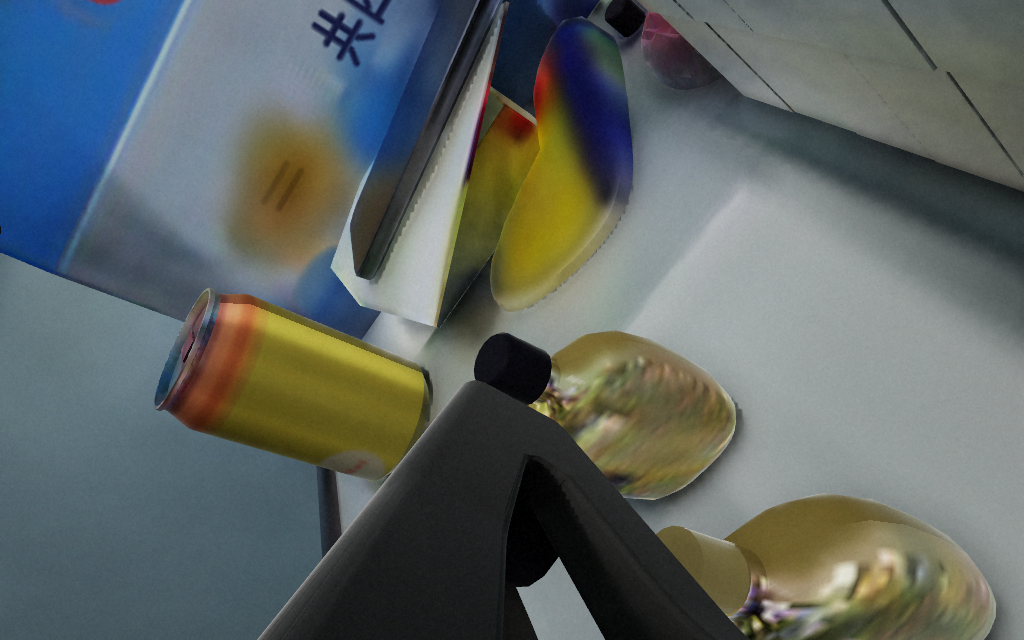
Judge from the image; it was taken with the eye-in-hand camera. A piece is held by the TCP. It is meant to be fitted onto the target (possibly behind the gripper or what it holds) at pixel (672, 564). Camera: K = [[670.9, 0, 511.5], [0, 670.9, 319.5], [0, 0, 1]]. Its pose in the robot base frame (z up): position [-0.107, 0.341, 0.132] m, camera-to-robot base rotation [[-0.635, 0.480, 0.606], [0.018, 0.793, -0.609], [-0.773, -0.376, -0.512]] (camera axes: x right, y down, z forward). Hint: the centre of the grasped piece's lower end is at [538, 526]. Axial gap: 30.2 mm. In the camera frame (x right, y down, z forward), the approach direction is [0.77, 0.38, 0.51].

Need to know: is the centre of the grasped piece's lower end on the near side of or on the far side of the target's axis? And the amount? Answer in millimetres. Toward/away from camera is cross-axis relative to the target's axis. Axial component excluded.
Near side, 4.0 mm
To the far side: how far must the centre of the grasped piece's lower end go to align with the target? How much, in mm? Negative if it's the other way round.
4.0
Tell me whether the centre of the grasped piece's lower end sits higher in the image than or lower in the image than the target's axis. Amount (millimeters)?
Lower, 0.1 mm
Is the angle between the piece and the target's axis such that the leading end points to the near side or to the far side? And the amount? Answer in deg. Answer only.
Near side, 8°
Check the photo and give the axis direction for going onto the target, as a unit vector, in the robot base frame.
[0.00, 0.00, -1.00]
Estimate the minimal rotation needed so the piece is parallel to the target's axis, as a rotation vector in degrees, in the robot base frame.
[-9, -4, 0]
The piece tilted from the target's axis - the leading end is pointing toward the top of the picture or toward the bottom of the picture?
Down
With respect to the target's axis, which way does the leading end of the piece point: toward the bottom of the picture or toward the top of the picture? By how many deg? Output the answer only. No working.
Down, 6°
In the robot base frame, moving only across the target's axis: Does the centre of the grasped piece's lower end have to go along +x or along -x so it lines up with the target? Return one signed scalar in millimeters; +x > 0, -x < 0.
3.5
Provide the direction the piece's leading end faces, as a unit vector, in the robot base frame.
[-0.07, 0.15, -0.99]
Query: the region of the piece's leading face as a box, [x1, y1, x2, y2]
[503, 468, 577, 588]
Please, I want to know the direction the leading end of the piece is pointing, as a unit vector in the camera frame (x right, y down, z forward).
[0.81, 0.46, 0.37]
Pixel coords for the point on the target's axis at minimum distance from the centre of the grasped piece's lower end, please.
[520, 519]
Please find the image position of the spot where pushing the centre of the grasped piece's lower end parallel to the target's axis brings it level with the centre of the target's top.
[692, 571]
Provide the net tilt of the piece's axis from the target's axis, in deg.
10°
